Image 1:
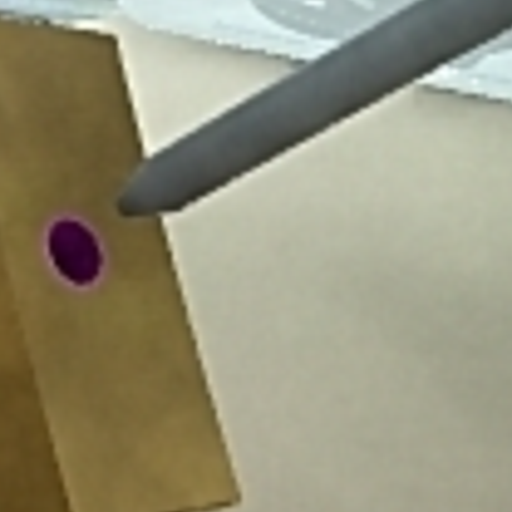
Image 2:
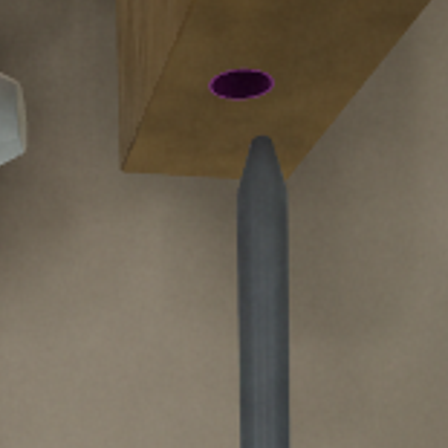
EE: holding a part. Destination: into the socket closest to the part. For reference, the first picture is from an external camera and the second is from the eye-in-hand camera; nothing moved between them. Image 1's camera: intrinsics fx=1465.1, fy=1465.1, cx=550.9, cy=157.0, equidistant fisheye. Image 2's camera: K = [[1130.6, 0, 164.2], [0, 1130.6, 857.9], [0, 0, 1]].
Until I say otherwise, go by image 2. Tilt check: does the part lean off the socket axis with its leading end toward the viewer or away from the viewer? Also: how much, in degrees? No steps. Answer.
Away, 0.9 deg
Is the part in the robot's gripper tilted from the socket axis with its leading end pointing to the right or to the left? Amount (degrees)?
Left, 0.6 deg
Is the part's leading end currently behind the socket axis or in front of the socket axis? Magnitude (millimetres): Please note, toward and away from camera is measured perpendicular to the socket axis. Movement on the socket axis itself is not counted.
In front, 1.7 mm
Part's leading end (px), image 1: [122, 207]
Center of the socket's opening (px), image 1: [75, 251]
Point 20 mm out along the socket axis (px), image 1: [213, 176]
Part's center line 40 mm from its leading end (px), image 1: [441, 26]
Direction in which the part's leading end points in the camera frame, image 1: [-0.81, 0.40, 0.42]
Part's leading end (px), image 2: [261, 138]
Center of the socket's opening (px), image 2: [241, 84]
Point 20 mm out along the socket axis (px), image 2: [242, 273]
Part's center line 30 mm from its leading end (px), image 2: [264, 414]
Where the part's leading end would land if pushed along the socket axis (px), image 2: [261, 76]
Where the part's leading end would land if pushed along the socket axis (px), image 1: [82, 230]
